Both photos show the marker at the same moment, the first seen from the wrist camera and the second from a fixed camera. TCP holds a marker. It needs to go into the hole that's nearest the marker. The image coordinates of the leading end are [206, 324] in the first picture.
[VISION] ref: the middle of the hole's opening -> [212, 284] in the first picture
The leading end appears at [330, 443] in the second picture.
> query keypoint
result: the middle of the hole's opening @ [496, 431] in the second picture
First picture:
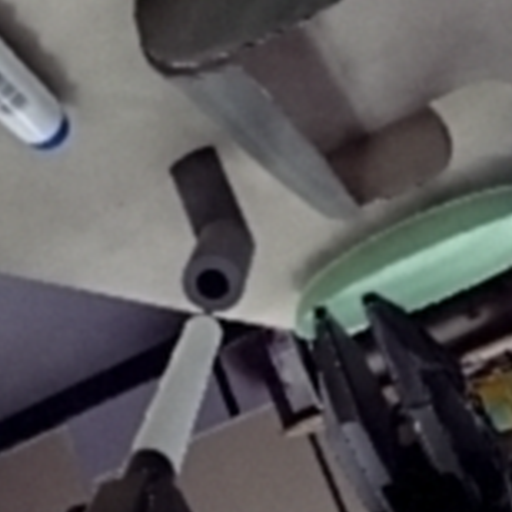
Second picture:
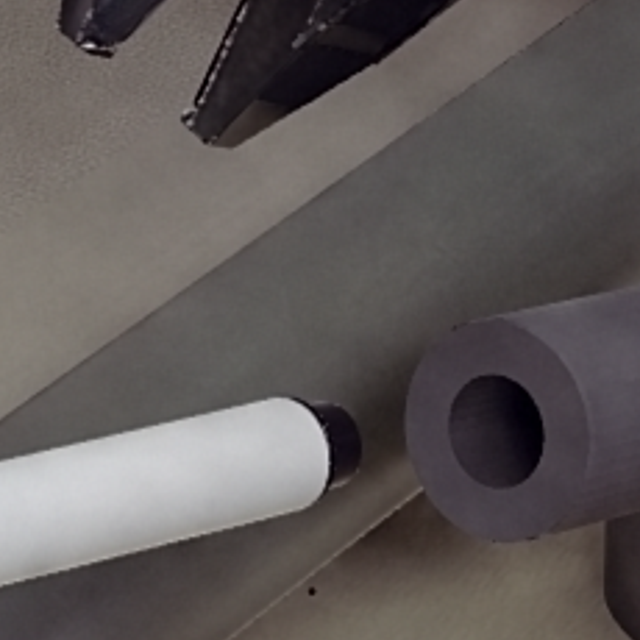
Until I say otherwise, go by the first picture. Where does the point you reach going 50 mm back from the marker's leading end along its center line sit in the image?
[172, 413]
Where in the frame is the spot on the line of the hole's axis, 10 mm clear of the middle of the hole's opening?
[207, 298]
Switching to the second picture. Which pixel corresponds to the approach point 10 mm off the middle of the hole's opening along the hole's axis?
[428, 447]
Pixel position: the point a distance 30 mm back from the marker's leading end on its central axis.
[76, 505]
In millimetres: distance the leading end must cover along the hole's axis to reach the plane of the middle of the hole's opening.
23.4 mm
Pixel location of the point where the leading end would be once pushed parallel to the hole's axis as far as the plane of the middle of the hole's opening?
[493, 405]
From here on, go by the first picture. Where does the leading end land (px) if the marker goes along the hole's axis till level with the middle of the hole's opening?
[219, 288]
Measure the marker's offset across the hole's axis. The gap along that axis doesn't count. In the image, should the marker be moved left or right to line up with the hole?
Left
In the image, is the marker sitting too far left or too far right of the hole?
Right
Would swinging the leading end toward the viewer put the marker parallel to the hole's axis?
Yes
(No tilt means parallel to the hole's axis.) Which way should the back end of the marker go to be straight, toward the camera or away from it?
Away from the camera, by 6°.
